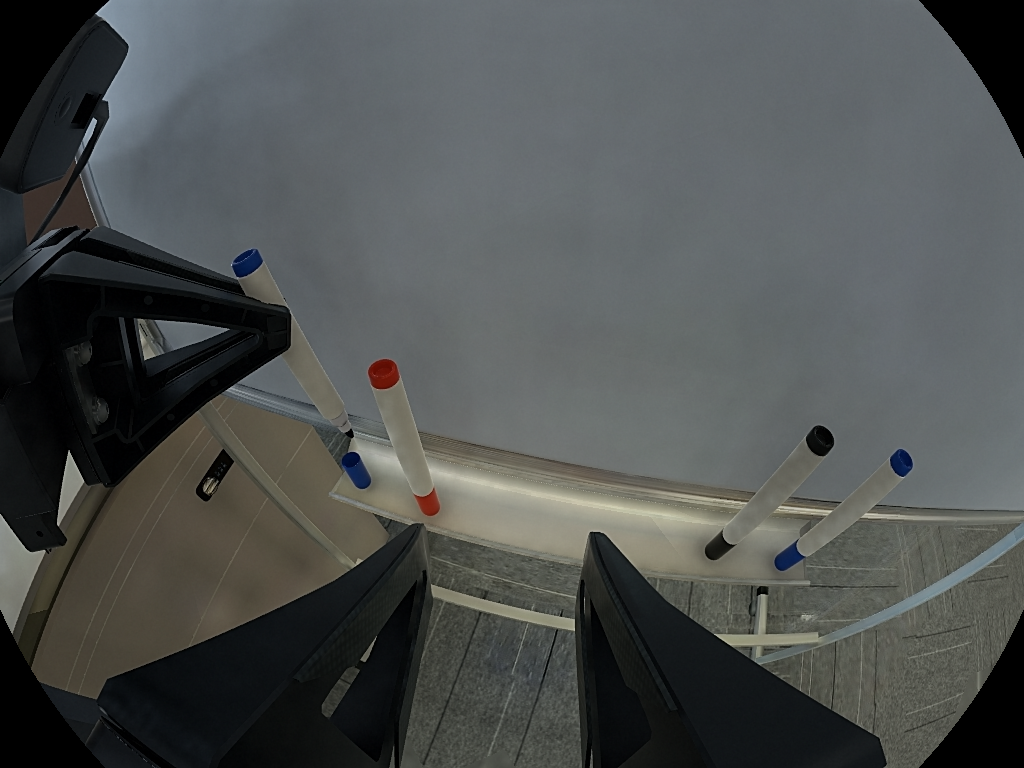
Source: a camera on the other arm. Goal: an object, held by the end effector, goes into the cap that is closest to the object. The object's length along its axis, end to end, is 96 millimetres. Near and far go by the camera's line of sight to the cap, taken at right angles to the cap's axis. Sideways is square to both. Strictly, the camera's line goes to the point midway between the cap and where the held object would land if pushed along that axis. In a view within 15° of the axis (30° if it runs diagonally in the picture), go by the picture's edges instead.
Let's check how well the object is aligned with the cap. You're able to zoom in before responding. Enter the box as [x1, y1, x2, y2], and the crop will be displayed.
[310, 400, 410, 500]
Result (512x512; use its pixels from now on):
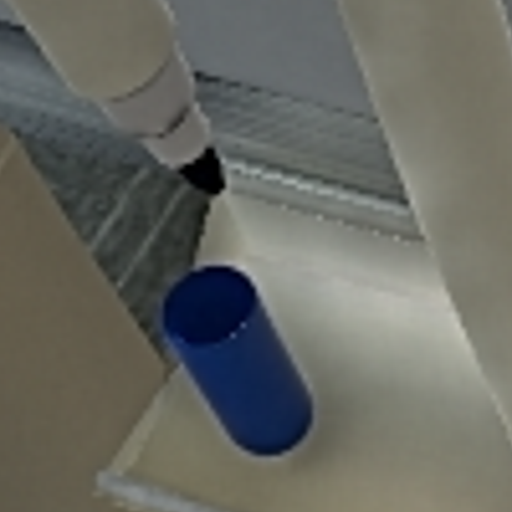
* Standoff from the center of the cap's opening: 0.0227 m
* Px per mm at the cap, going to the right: 9.6
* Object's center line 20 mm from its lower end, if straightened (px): [142, 48]
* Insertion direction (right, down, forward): [0.01, 0.69, 0.73]
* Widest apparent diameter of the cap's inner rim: 86 px
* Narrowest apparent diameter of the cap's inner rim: 69 px
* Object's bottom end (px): [217, 190]

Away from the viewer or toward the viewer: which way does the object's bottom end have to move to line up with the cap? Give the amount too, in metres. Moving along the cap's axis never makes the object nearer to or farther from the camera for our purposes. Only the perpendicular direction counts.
Away, 0.0074 m

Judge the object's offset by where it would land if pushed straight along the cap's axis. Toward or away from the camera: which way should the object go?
Away from the camera
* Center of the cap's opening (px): [208, 306]
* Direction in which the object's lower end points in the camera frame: [0.11, 0.67, 0.74]
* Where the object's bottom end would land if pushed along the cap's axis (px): [291, 325]

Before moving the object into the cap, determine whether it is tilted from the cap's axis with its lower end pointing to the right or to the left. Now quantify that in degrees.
Right, 5 deg

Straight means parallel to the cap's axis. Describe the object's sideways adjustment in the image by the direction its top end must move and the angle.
Right, 5°
